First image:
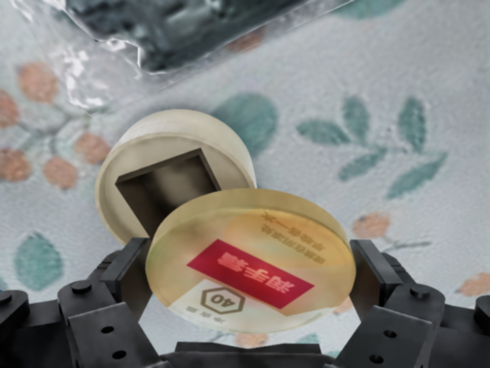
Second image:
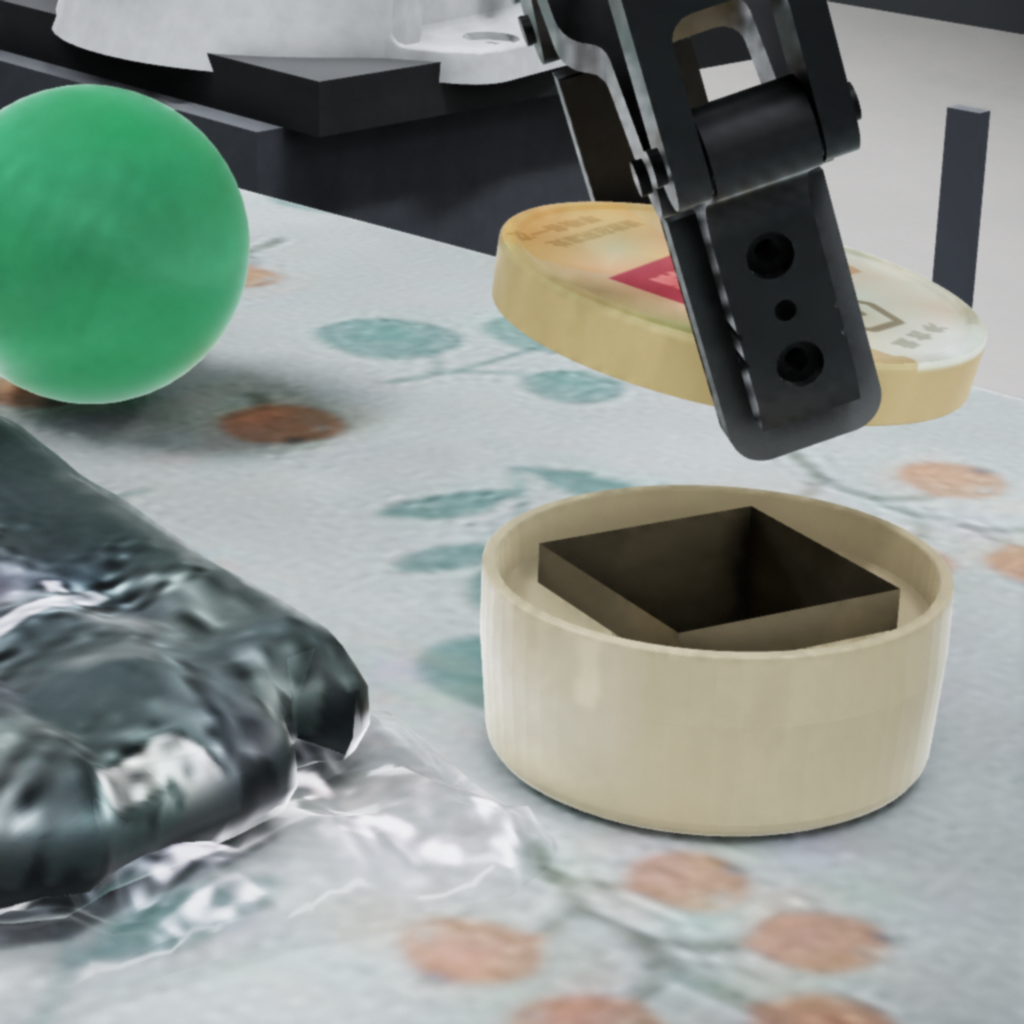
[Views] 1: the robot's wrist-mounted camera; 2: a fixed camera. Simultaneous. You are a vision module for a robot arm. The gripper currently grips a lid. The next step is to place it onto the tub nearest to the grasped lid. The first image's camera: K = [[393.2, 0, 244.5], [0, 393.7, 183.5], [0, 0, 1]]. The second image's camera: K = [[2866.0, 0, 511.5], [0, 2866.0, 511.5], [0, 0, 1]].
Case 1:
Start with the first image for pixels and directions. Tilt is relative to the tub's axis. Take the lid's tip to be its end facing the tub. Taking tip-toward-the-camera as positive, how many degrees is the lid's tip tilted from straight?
9 degrees

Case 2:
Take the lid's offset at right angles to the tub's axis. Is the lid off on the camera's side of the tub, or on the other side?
the other side

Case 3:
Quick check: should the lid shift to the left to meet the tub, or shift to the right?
It should shift to the left.

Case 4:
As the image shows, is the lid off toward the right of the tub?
Yes
